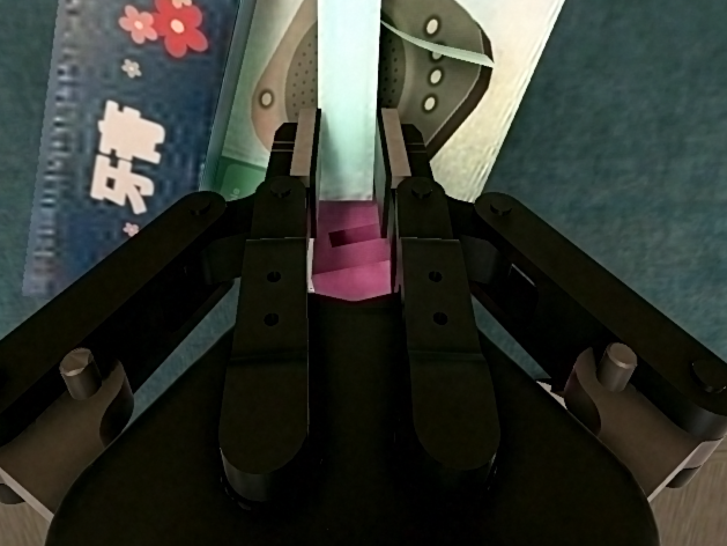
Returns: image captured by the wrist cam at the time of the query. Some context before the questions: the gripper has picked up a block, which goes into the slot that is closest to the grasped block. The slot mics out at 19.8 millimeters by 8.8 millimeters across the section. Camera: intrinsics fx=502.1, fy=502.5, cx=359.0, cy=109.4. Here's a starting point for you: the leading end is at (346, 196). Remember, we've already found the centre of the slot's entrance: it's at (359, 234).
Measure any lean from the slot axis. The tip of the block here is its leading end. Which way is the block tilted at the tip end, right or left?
Left

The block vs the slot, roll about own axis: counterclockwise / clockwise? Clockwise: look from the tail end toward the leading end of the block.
Clockwise

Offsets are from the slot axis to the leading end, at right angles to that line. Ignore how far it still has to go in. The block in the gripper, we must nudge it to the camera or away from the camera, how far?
To the camera, 15 mm.

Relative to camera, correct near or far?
Near

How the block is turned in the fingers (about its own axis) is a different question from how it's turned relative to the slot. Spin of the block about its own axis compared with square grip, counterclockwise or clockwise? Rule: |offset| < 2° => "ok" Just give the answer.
Clockwise

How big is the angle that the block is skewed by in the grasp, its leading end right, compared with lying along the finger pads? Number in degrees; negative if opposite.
0.5

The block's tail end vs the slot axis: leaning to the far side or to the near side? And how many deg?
Near side, 2.3°

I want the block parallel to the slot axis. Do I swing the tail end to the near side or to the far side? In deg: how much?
Far side, 2.3°
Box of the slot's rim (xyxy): [328, 221, 391, 248]
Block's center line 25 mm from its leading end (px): (347, 128)
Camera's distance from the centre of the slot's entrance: 16.3 cm
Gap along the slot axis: 0.6 cm
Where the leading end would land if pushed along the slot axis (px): (349, 211)
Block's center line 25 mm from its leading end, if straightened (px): (331, 129)
